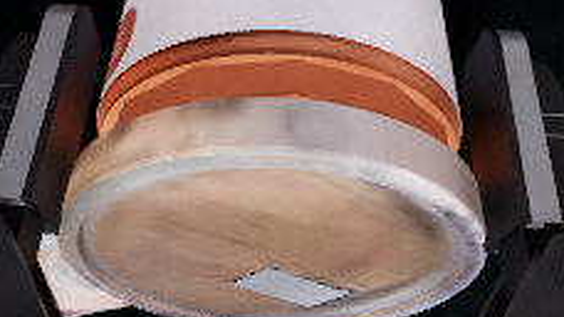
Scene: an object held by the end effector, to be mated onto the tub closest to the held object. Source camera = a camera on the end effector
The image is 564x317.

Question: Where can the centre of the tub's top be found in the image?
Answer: (277, 189)

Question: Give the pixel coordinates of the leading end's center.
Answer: (273, 210)

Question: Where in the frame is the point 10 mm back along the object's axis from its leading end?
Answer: (271, 258)

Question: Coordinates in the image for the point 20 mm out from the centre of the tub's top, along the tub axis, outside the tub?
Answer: (273, 283)

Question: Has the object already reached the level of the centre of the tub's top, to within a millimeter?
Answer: no

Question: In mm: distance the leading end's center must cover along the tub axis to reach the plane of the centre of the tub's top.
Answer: 6.9 mm

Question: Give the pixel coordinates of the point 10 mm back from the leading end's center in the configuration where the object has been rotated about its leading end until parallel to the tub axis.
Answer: (271, 259)

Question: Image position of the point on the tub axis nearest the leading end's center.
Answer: (275, 219)

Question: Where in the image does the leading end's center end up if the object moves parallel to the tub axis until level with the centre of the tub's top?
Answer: (275, 179)

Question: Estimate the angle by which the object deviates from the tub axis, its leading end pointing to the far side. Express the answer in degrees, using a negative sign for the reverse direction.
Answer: 0

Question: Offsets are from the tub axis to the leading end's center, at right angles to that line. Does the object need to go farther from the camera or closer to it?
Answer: Farther from the camera, by 4.4 mm.

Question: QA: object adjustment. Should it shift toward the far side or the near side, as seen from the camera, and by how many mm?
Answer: Far side, 4.4 mm

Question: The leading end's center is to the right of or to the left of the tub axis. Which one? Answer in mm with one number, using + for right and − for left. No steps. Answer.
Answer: -0.5
